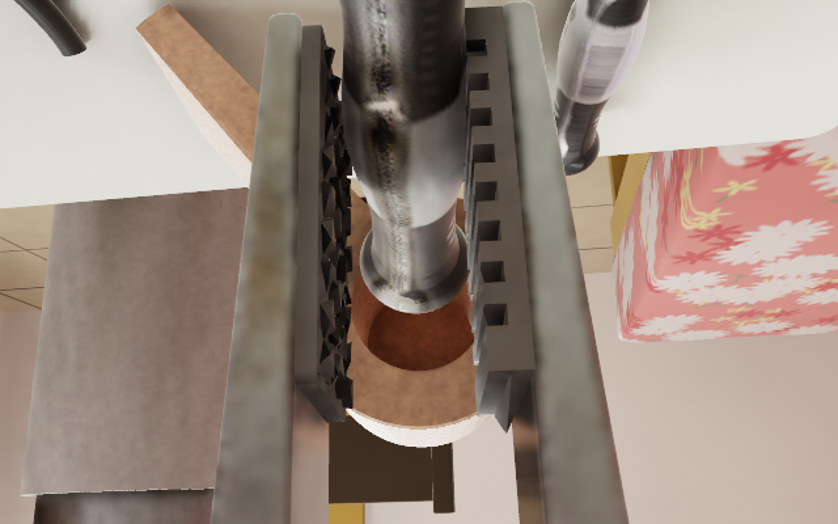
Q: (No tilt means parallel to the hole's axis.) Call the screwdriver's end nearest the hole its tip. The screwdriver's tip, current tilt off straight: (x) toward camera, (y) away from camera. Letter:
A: x

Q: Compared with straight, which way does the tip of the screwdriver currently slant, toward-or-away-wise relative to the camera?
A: Toward the camera

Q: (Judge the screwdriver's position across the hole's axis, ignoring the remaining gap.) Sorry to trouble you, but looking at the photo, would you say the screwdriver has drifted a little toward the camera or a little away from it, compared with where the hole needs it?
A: away

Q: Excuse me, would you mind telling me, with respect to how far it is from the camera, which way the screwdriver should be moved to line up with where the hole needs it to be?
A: Nearer the camera
